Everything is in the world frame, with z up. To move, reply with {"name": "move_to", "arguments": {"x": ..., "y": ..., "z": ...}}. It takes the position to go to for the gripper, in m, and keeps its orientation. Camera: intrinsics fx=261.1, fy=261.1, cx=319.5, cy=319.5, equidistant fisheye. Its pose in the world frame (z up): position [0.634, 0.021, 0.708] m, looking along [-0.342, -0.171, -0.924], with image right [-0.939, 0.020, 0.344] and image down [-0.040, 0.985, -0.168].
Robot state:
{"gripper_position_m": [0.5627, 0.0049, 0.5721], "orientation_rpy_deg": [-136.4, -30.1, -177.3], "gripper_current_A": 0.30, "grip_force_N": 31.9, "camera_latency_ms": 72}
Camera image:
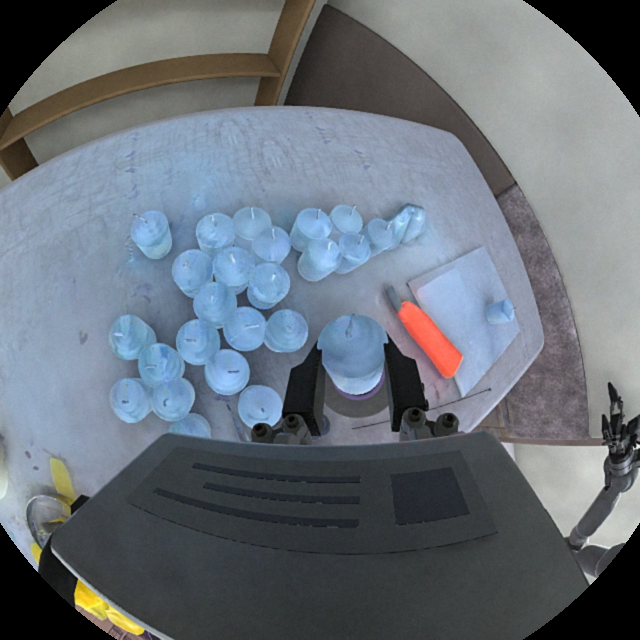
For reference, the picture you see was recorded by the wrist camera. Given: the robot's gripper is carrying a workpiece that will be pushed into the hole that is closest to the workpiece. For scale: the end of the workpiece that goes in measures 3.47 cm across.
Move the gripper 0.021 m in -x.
{"name": "move_to", "arguments": {"x": 0.5417, "y": 0.0049, "z": 0.5721}}
